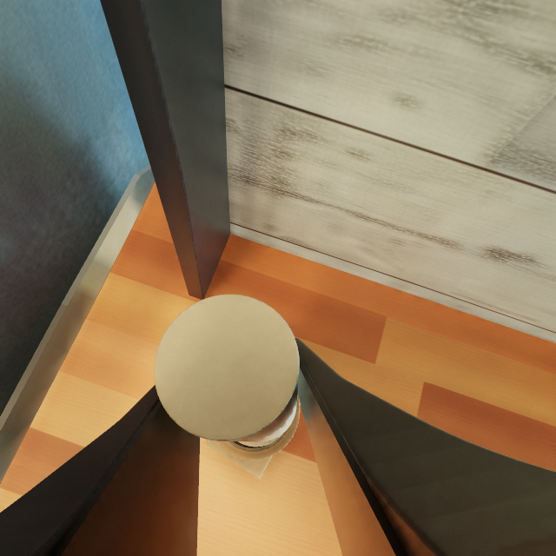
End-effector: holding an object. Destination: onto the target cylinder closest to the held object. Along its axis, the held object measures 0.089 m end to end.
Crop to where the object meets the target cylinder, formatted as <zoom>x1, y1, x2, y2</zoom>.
<zoom>180, 320, 350, 490</zoom>
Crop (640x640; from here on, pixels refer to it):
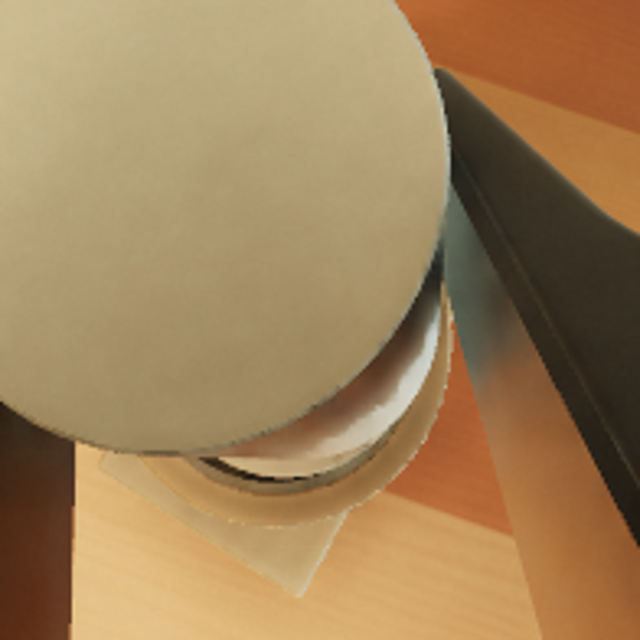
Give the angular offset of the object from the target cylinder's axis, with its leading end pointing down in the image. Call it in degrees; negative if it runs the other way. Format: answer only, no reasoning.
3
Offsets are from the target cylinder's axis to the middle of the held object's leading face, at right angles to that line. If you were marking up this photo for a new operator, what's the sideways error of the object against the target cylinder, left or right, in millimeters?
Right, 1.5 mm
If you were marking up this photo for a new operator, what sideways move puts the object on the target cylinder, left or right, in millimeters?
Left, 1.5 mm
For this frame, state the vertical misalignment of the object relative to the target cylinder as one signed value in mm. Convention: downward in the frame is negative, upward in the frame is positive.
+2.0 mm
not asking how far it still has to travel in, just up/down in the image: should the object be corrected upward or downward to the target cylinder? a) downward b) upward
a
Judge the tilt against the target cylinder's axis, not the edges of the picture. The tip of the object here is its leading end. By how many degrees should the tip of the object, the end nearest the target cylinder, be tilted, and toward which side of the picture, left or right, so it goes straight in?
7° to the left
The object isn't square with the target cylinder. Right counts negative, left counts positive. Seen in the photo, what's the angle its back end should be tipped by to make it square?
-7°
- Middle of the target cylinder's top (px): (288, 333)
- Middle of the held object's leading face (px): (303, 313)
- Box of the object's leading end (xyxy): [168, 178, 438, 458]
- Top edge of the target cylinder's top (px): (290, 195)
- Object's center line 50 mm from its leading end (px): (254, 255)
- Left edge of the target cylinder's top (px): (152, 333)
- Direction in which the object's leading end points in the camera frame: [0.04, 0.37, 0.93]
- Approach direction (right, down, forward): [-0.08, 0.32, 0.95]
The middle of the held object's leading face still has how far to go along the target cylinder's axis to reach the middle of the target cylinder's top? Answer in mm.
Can't tell exactly from nearly end-on: probably 0 to 18 mm. A side view would settle it.
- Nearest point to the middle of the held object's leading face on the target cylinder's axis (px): (289, 333)
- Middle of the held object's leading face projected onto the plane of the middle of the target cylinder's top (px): (302, 314)
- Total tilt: 8 deg
